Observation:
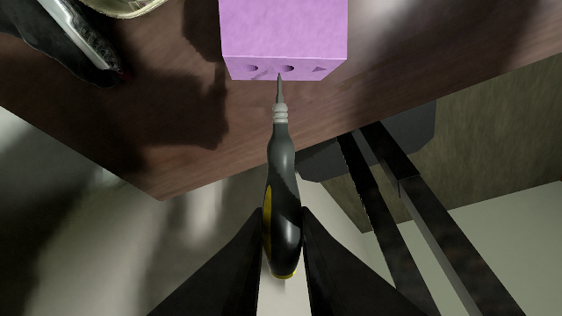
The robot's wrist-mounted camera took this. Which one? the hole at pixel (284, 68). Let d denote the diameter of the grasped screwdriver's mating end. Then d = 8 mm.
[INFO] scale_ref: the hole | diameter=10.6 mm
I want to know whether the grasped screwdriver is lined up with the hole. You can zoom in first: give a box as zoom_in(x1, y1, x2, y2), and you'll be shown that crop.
zoom_in(230, 40, 340, 150)
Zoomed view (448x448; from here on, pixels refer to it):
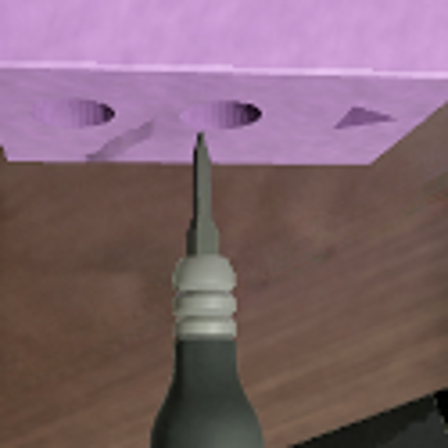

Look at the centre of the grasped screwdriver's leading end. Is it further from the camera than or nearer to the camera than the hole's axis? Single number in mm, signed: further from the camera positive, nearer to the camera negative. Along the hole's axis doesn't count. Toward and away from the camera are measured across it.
-7

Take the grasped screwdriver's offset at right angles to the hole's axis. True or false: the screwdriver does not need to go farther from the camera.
False

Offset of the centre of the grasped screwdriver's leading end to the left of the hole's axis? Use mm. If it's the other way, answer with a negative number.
3

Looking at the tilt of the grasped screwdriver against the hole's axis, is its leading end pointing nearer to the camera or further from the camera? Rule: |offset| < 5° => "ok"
ok
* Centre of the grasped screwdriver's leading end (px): (200, 132)
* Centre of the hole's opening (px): (221, 116)
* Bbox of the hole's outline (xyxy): [180, 101, 261, 129]
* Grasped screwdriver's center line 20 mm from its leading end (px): (204, 300)
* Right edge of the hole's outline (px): (261, 114)
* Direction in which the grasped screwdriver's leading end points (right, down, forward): [-0.02, -0.99, -0.13]
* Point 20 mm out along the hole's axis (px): (225, 274)
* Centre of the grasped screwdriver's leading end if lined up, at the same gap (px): (221, 149)
